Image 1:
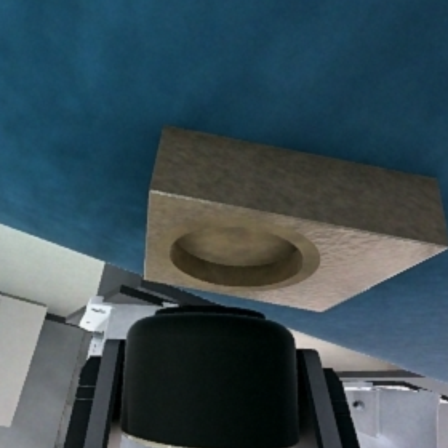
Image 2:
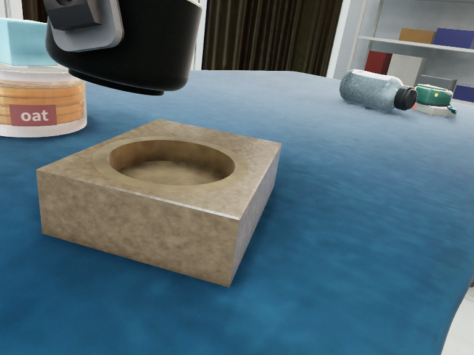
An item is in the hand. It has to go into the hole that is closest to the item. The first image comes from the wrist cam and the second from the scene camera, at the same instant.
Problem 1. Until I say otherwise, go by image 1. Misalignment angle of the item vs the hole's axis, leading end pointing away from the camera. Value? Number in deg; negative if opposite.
-8
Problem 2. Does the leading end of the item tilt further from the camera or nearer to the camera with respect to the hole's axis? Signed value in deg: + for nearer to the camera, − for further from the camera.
8
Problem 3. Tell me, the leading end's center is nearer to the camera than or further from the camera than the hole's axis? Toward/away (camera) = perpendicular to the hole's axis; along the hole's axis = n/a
Nearer
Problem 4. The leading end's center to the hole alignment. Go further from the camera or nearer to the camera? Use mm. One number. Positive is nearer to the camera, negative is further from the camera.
-25.0
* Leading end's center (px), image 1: x=208, y=315
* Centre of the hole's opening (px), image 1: x=233, y=262
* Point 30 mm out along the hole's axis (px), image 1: x=227, y=323
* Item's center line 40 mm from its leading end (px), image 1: x=206, y=434
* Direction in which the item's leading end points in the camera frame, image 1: [0.05, -0.96, 0.27]
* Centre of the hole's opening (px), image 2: x=173, y=159
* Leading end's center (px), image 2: x=118, y=83
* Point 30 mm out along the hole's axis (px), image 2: x=177, y=99
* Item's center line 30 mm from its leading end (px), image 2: x=129, y=11
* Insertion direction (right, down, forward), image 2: [-0.13, 0.91, 0.38]
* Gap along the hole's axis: 34.8 mm
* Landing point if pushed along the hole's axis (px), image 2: x=118, y=157
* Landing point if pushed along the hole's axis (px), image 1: x=218, y=233
